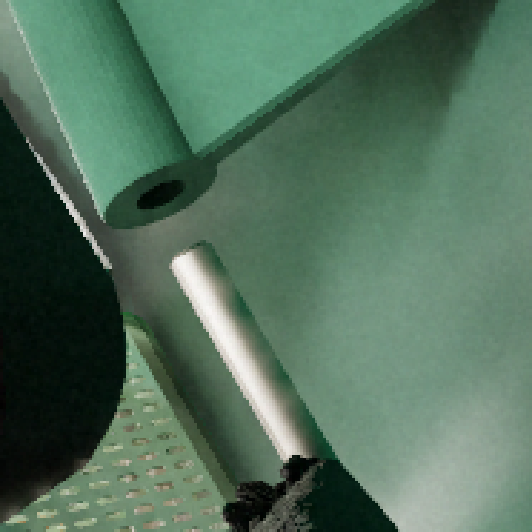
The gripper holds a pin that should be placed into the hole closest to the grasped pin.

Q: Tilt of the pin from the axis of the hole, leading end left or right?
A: Left
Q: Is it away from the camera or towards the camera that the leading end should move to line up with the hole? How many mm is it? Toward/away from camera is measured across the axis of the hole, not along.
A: 6.1 mm towards
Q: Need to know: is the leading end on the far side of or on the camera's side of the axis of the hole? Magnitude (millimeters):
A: 6.1 mm to the far side
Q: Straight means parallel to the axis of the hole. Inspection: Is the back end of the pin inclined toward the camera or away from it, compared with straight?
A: The back end is inclined 11° away from the camera.
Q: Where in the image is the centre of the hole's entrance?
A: (161, 195)
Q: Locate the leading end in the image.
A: (188, 250)
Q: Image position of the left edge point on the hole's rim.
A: (136, 207)
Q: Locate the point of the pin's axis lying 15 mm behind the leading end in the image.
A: (245, 349)
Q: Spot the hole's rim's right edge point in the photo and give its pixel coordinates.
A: (185, 183)
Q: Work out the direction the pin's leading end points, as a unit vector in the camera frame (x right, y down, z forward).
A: [-0.51, -0.84, 0.16]
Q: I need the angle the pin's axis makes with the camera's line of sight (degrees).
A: 81
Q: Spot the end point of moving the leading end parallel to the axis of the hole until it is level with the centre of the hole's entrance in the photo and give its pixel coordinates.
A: (168, 210)
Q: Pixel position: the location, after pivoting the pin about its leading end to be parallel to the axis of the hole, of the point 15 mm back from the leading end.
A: (237, 350)
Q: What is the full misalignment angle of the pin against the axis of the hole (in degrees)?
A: 11
